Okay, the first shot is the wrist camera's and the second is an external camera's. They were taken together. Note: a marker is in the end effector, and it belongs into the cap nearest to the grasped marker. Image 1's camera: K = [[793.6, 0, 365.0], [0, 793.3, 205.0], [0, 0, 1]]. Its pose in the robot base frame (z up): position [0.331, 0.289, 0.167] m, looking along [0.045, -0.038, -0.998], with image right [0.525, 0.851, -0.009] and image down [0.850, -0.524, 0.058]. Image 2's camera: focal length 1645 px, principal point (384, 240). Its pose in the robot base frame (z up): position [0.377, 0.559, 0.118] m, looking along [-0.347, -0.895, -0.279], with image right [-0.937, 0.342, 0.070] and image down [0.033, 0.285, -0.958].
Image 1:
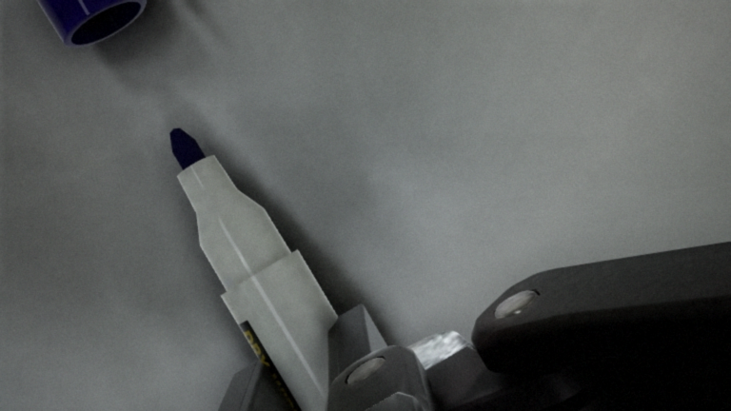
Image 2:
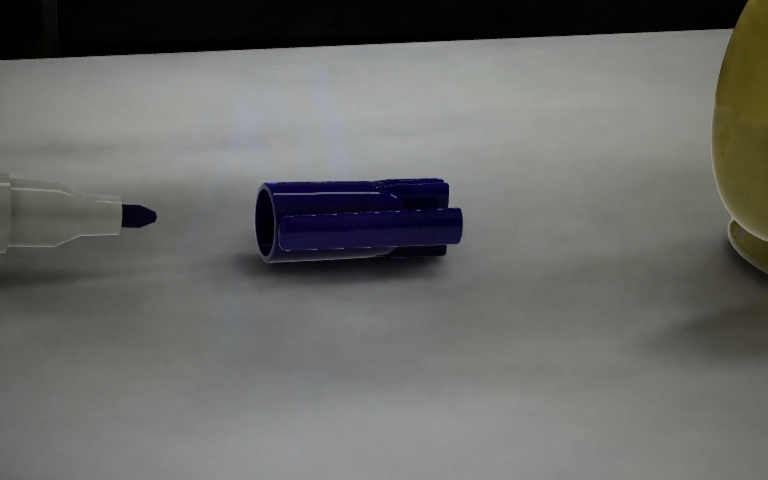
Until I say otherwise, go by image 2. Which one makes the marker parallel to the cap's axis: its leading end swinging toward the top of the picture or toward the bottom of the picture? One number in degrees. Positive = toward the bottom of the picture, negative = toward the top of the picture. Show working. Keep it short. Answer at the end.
Leading end at (157, 217)
20 mm back along its center line: (51, 213)
If it were straight, that would be at (51, 220)
The difference has a component of 6.8 px toward the top of the picture
At about 5.37 px/mm, that's 6.8 / 5.37 = 1.3 mm
Its rear end leans asin(1.3 / 20) = 4° that way, so its leading end points toward the bottom of the picture
Answer: -4
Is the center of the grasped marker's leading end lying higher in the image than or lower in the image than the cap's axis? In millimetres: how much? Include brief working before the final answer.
Leading end at (157, 217), cap at (264, 222)
Gap along the axis ≈ 21.5 mm
Pushed straight in, it lands at (265, 213)
Its miss has a component of 9.1 px toward the top of the picture
Scale that way ≈ 5.12 px/mm
Offset = 9.1 / 5.12 = 1.8 mm
Answer: Higher, 1.8 mm
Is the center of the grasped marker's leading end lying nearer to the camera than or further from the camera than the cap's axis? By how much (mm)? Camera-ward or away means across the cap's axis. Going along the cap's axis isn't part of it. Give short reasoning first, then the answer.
Image 2: leading end at (157, 217), cap at (264, 222)
Image 1: leading end at (173, 128), cap at (106, 23)
Let g be the gap along the axis, d the offset away from image 2's camera, and s the offset downward in image 2
s ≈ -1.8 mm
In image 2 it looks 20.3 mm out along the axis: 0.96 g + 0.28 d = 20.3
In image 1 it looks 0.1 mm across the axis (right is positive): -0.89 d + 0.46 s = 0.1
Solving: g = 21.4 mm, d = -1.0 mm
Answer: Nearer, 1.0 mm
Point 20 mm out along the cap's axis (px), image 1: (169, 123)
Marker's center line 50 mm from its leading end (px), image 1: (324, 381)
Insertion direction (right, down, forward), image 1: [-0.53, -0.85, -0.05]
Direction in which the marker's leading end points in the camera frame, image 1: [-0.52, -0.86, 0.01]
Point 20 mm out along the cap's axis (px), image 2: (164, 226)
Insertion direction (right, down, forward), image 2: [0.94, -0.04, 0.35]
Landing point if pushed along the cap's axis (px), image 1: (105, 19)
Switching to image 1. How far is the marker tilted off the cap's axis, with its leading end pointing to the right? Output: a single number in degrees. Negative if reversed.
1
